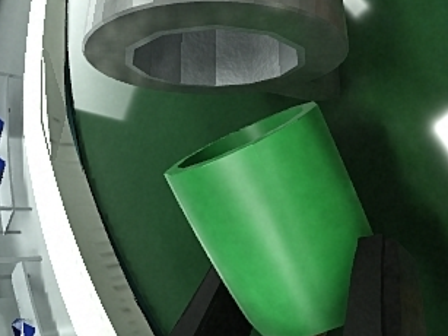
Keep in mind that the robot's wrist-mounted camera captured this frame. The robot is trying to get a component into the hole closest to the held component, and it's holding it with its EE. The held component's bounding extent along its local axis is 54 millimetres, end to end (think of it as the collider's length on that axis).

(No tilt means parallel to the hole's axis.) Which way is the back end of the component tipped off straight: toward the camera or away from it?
The back end is tipped away from the camera.
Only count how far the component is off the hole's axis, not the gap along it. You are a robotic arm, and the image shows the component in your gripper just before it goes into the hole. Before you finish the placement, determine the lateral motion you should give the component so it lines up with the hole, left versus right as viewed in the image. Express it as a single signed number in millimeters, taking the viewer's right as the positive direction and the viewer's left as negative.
-6.8 mm
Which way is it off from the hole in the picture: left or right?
Right
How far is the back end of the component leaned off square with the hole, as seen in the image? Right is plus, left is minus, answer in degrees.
24°
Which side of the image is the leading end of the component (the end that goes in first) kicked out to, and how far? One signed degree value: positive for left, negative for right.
24°
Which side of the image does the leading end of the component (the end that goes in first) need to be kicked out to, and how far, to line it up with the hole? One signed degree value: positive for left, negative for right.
-24°
